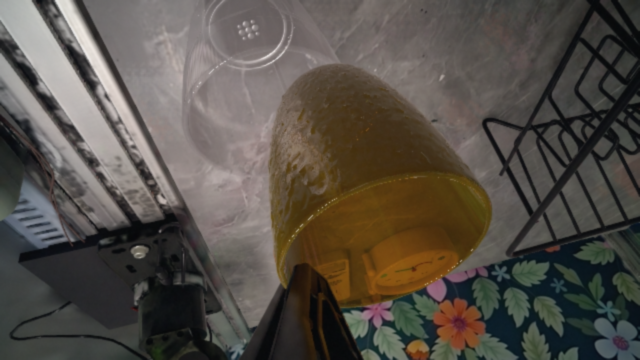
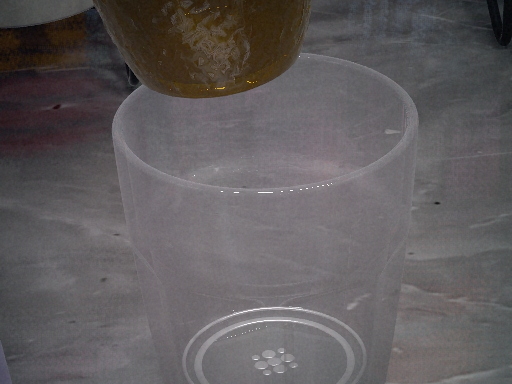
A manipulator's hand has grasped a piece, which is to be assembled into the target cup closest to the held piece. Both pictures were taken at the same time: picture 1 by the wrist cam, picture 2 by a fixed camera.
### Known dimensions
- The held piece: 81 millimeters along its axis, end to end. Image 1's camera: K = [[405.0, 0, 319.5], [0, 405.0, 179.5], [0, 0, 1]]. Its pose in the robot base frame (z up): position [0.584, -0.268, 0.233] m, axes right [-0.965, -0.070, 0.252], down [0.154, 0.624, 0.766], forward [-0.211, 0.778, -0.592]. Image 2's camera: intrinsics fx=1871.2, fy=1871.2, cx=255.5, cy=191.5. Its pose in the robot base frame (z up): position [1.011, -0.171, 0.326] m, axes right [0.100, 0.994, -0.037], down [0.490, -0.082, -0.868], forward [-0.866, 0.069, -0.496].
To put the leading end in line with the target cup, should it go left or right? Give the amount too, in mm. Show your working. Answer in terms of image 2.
Leading end at (218, 56), target cup at (264, 116)
Gap along the axis ≈ 6.9 mm
Pushed straight in, it lands at (219, 78)
Its miss has a component of 43.7 px left
Scale that way ≈ 3.59 px/mm
Offset = 43.7 / 3.59 = 12.2 mm
Answer: 12.2 mm right

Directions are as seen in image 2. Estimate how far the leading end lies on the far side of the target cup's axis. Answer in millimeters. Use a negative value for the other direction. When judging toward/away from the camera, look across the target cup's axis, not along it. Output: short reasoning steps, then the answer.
Image 2: leading end at (218, 56), target cup at (264, 116)
Image 1: leading end at (329, 109), target cup at (273, 122)
Let g be the gap along the axis, d the offset away from image 2's camera, and s the offset to the right in image 2
s ≈ -12.2 mm
In image 2 it looks 17.4 mm out along the axis: 0.89 g + 0.46 d + 0.01 s = 17.4
In image 1 it looks 26.9 mm across the axis (right is positive): 0.97 d - 0.24 s = 26.9
Solving: g = 6.9 mm, d = 24.7 mm
Answer: 24.7

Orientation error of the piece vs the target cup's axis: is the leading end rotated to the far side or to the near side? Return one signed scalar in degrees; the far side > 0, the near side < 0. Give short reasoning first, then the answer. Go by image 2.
If it were straight, the piece would be seen about 64° from end-on
It's seen about 62° from end-on
Its back end leans 64 - 62 = 2° to the near side, so its leading end points to the far side
Answer: 2

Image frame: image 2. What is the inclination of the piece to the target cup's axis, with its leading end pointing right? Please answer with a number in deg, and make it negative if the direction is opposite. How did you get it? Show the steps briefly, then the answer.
Leading end at (218, 56)
10 mm back along its center line: (212, 25)
If it were straight, that would be at (216, 24)
The difference has a component of 3.7 px left
At about 3.58 px/mm, that's 3.7 / 3.58 = 1.0 mm
Its back end leans asin(1.0 / 10) = 6° that way, so its leading end points right
Answer: 6
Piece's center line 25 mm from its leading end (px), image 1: (343, 143)
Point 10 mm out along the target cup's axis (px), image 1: (277, 137)
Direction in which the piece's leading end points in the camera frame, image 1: [-0.22, -0.70, 0.68]
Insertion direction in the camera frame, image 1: [-0.25, -0.77, 0.59]
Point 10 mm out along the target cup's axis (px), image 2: (263, 83)
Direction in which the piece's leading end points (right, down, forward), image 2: [0.14, 0.83, 0.54]
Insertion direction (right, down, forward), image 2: [0.04, 0.87, 0.50]
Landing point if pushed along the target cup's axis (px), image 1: (326, 99)

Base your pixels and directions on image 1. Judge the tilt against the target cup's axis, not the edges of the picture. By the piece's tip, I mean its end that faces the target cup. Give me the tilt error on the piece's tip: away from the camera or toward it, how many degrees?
Away from the camera, 6°
